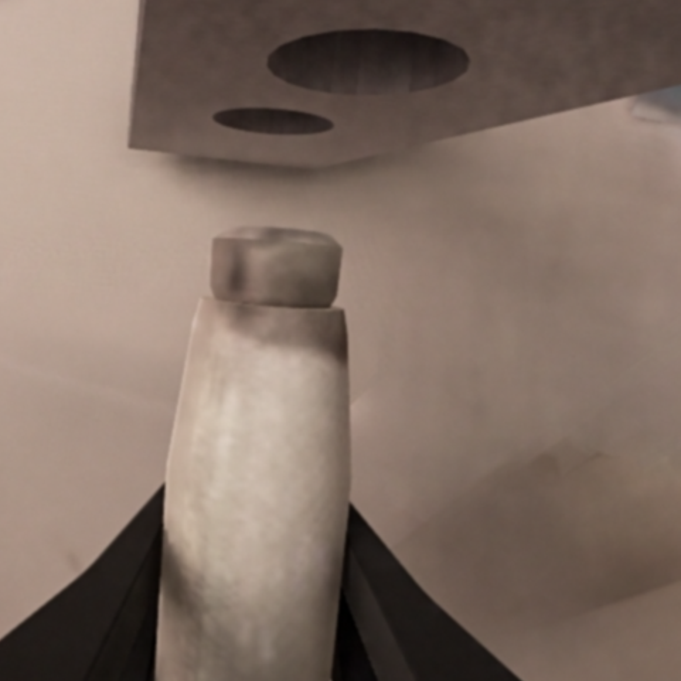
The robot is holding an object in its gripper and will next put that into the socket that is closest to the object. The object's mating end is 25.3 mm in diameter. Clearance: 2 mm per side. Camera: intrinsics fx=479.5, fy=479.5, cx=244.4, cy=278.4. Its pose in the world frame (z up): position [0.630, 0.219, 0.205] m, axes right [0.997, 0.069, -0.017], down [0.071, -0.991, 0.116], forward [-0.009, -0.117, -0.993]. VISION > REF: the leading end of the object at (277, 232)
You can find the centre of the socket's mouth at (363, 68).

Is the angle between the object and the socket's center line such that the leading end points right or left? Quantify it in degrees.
Left, 1°

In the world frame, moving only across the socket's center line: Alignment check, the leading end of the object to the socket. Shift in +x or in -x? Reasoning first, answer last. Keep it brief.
Move right ≈ 11.3 mm, along [0.99, -0.01, 0.12]
Move away from the camera ≈ -5.3 mm, along [0.12, 0.00, -0.99]
x: 11.3 × 0.99 + -5.3 × 0.12 = 10.6 mm
Answer: +x

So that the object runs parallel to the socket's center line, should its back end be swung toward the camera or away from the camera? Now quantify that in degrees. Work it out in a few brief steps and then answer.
If it were straight, the object would be seen about 91° from end-on
It's seen about 85° from end-on
Its back end leans 91 - 85 = 6° toward the camera, so its leading end points away from the camera
Answer: Away, 6°

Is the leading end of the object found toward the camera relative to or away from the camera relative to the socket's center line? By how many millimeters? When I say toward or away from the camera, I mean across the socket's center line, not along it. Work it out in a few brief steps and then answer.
Leading end at (277, 232), socket at (363, 68)
Gap along the axis ≈ 25.5 mm
Pushed straight in, it lands at (290, 76)
Its miss has a component of 10.8 px away from the camera
Scale that way ≈ 2.03 px/mm
Offset = 10.8 / 2.03 = 5.3 mm
Answer: Away, 5.3 mm

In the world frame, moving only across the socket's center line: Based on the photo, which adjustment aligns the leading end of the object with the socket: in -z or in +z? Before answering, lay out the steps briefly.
Move right ≈ 11.3 mm, along [0.99, -0.01, 0.12]
Move away from the camera ≈ -5.3 mm, along [0.12, 0.00, -0.99]
z: 11.3 × 0.12 + -5.3 × -0.99 = 6.6 mm
Answer: +z

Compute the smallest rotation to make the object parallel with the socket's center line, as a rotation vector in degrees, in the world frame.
[6, 0, 0]

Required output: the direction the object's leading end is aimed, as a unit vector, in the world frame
[0.01, 1.00, -0.10]

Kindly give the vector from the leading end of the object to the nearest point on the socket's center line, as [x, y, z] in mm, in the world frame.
[10.5, -0.1, 6.6]

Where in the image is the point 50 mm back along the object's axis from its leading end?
(254, 522)

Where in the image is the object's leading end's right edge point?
(341, 236)

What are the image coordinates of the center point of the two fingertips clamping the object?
(252, 508)

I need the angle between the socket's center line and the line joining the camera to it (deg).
73°

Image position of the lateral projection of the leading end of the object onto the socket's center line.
(346, 238)

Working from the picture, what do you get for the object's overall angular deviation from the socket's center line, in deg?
6°
